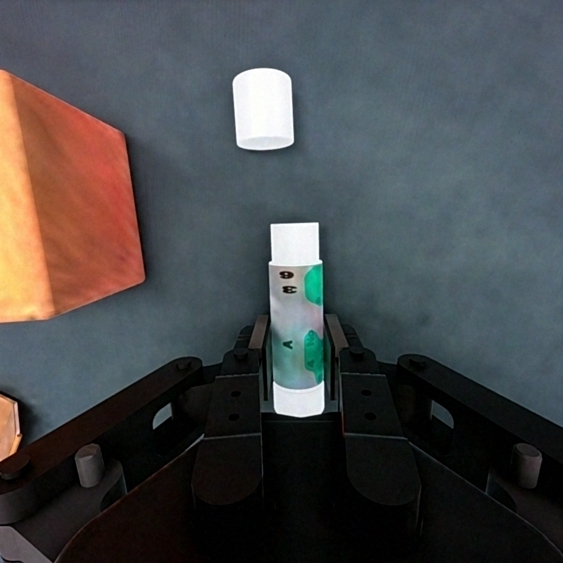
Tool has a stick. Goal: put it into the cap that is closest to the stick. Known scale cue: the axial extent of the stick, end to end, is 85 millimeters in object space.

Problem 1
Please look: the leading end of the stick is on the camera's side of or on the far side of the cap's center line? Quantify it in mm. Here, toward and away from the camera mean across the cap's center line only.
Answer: camera's side, 2.3 mm

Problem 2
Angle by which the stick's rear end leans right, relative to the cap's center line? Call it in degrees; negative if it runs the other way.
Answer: -1

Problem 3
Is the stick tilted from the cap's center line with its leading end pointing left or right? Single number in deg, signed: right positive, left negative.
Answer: 1
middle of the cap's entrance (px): (265, 143)
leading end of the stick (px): (294, 223)
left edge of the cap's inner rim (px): (240, 144)
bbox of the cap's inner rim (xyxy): [240, 137, 289, 149]
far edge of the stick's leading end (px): (293, 223)
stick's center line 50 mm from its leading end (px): (297, 335)
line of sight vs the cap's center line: 77°
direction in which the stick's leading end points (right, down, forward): [-0.03, -0.98, -0.17]
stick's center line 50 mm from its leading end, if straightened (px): (299, 335)
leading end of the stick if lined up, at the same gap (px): (270, 224)
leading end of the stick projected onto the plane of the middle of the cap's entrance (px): (290, 140)
